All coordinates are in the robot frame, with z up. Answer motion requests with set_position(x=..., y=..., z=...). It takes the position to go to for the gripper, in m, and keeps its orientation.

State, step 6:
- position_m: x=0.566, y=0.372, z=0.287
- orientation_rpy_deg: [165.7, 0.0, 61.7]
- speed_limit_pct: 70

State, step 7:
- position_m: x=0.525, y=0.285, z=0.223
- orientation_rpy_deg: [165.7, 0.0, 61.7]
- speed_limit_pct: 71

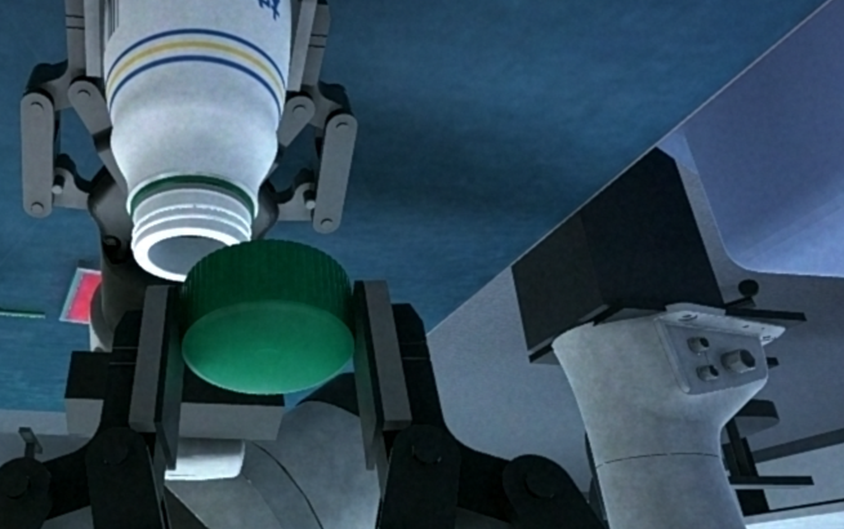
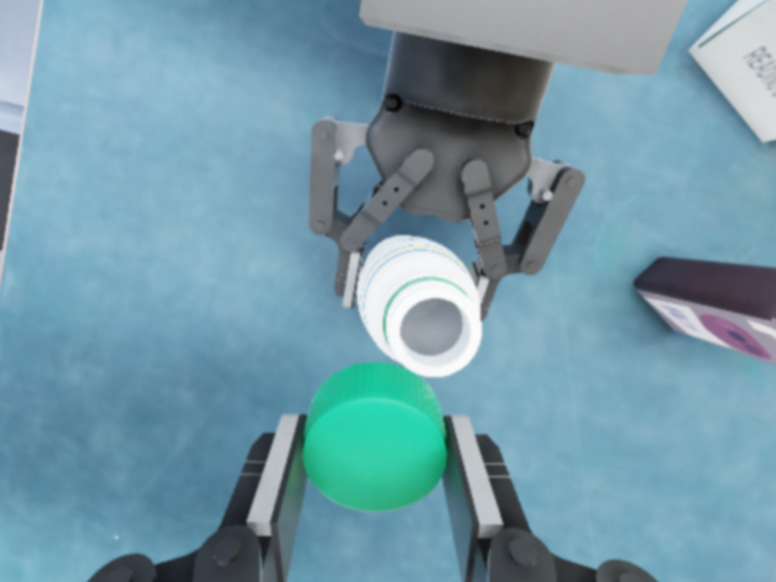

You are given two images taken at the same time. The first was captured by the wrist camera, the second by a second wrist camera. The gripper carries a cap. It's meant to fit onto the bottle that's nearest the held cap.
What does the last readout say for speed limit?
71%
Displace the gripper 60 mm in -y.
set_position(x=0.525, y=0.225, z=0.223)
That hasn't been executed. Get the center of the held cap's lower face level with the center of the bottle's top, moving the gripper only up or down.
set_position(x=0.525, y=0.285, z=0.200)
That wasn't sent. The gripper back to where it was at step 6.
set_position(x=0.566, y=0.372, z=0.287)
